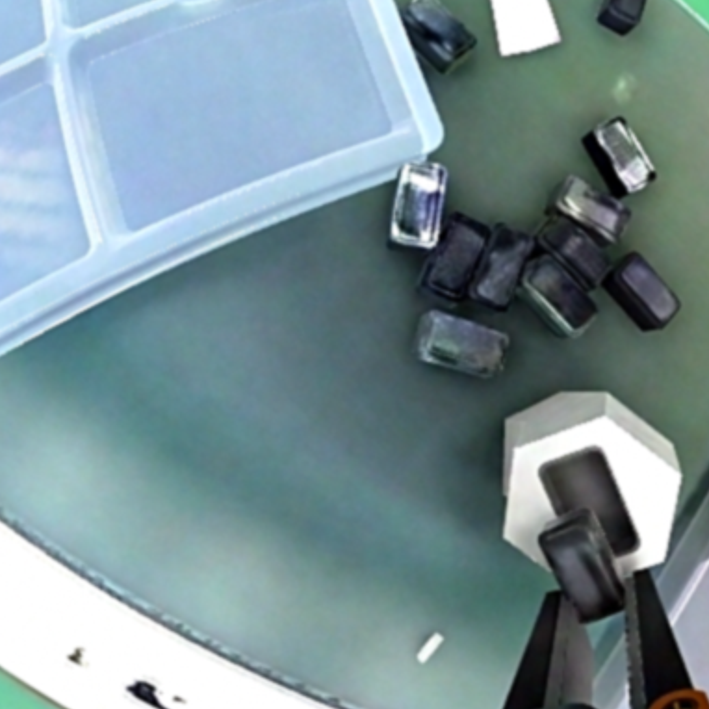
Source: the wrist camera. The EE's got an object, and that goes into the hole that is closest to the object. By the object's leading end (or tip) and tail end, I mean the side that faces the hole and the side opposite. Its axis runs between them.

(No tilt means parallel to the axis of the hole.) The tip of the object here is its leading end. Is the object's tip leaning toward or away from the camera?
It's leaning away from the camera.

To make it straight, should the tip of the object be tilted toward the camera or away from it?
The tip should be tilted 9° toward the camera.

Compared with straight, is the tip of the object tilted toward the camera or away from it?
The tip is tilted 9° away from the camera.

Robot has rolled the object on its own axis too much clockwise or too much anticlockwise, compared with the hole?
anticlockwise

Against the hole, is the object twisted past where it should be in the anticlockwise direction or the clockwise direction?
anticlockwise

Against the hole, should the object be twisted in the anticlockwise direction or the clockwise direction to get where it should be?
clockwise

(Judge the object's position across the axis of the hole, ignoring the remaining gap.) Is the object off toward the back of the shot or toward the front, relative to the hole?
Toward the back

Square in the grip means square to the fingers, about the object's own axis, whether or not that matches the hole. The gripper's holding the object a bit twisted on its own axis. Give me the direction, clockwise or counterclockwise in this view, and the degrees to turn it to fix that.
Clockwise, 9°

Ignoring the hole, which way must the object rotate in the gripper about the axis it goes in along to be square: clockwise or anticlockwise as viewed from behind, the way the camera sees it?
clockwise

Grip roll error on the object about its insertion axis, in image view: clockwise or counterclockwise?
counterclockwise
